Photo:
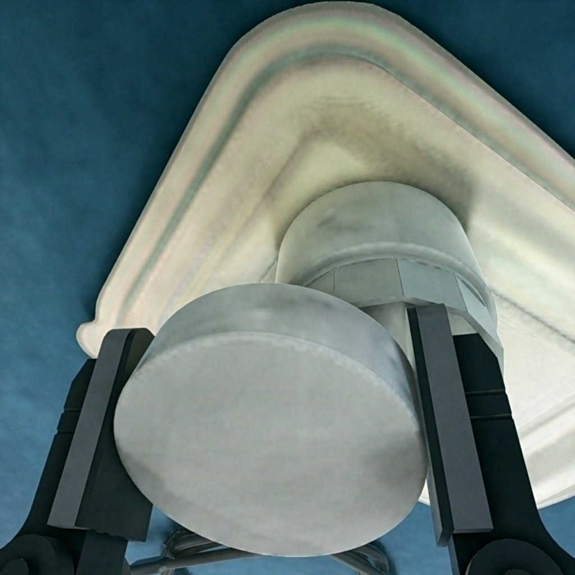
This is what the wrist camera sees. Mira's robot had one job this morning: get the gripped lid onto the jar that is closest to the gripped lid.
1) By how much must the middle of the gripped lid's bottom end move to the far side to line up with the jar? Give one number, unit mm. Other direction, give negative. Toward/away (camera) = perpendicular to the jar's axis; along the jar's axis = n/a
+2.8
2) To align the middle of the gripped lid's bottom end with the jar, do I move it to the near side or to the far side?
Far side
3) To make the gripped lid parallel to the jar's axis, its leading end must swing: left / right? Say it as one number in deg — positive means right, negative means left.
-4
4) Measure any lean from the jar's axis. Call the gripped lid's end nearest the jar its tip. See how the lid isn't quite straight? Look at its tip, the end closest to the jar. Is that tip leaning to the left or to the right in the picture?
Right
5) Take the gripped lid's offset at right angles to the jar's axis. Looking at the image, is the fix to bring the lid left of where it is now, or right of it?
The fix is to bring it right.
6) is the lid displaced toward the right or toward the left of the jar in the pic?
toward the left
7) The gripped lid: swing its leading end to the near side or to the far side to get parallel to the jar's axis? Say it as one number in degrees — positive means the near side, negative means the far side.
+7
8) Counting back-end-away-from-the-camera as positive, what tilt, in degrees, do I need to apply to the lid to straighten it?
7 degrees
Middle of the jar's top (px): [385, 386]
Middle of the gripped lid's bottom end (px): [278, 399]
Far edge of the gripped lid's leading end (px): [286, 489]
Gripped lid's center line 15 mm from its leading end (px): [265, 460]
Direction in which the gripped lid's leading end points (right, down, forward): [0.13, -0.50, 0.85]
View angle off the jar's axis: 49°
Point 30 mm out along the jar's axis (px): [404, 530]
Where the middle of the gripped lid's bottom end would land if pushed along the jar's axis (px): [280, 377]
